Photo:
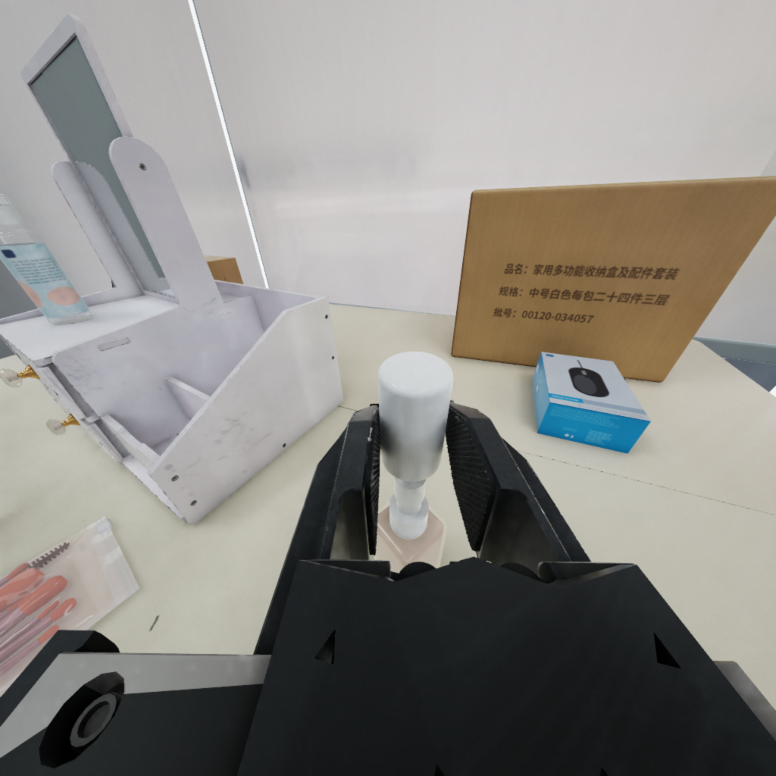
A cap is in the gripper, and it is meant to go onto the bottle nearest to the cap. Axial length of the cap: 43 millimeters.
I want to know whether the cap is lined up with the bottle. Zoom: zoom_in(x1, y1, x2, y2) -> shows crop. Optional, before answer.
zoom_in(320, 350, 520, 550)
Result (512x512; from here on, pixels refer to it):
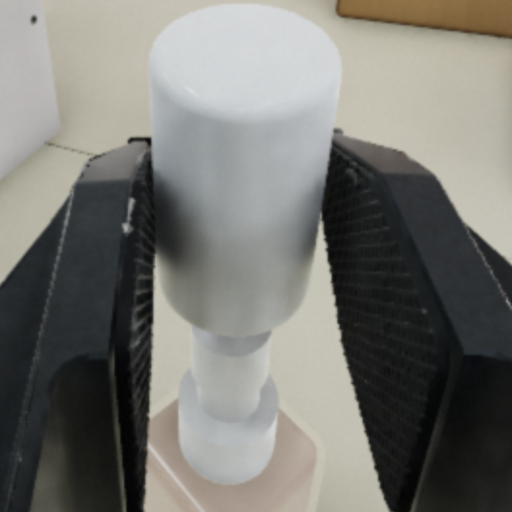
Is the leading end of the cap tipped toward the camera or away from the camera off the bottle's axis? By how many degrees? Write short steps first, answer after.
Leading end at (232, 269)
30 mm back along its center line: (240, 126)
If it were straight, that would be at (239, 115)
The difference has a component of 10.4 px toward the camera
At about 4.47 px/mm, that's 10.4 / 4.47 = 2.3 mm
Its rear end leans asin(2.3 / 30) = 4° that way, so its leading end points away from the camera
Answer: 4° away
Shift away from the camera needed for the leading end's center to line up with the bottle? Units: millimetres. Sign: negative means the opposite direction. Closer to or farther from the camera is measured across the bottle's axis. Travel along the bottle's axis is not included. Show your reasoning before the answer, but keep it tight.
Leading end at (232, 269), bottle at (231, 317)
Gap along the axis ≈ 15.8 mm
Pushed straight on, it lands at (230, 332)
Its miss has a component of 14.9 px toward the camera
Scale that way ≈ 4.85 px/mm
Offset = 14.9 / 4.85 = 3.1 mm
Answer: 3.1
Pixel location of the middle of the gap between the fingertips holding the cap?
(231, 145)
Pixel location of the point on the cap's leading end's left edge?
(157, 264)
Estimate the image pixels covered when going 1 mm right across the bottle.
5.7
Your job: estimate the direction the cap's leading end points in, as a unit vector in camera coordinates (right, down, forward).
[0.02, 0.78, 0.62]
